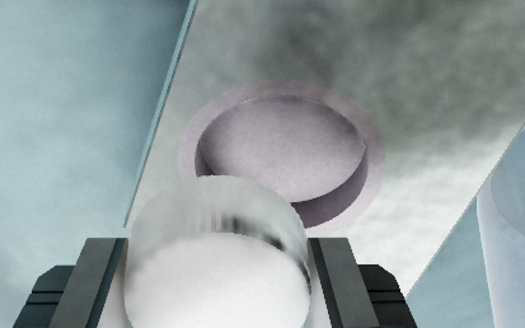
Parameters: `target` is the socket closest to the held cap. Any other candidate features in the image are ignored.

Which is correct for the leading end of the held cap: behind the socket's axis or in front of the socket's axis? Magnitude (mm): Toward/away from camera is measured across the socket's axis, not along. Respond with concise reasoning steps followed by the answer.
Leading end at (218, 242), socket at (281, 167)
Gap along the axis ≈ 30.1 mm
Pushed straight in, it lands at (230, 140)
Its miss has a component of 23.1 px toward the viewer
Scale that way ≈ 3.82 px/mm
Offset = 23.1 / 3.82 = 6.0 mm
Answer: in front, 6.0 mm

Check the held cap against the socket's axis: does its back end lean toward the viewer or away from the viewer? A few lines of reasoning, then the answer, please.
If it were straight, the held cap would be seen about 44° from end-on
It's seen about 40° from end-on
Its back end leans 44 - 40 = 4° toward the viewer, so its leading end points away from the viewer
Answer: toward

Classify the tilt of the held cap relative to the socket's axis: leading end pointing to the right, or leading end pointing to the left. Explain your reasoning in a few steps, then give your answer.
Leading end at (218, 242)
10 mm back along its center line: (218, 280)
If it were straight, that would be at (214, 282)
The difference has a component of 3.8 px to the right
At about 5.82 px/mm, that's 3.8 / 5.82 = 0.7 mm
Its back end leans asin(0.7 / 10) = 4° that way, so its leading end points to the left
Answer: left
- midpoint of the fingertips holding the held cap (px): (218, 303)
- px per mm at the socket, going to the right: 4.8
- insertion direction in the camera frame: [0.05, -0.70, 0.71]
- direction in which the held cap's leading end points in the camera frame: [-0.02, -0.66, 0.75]
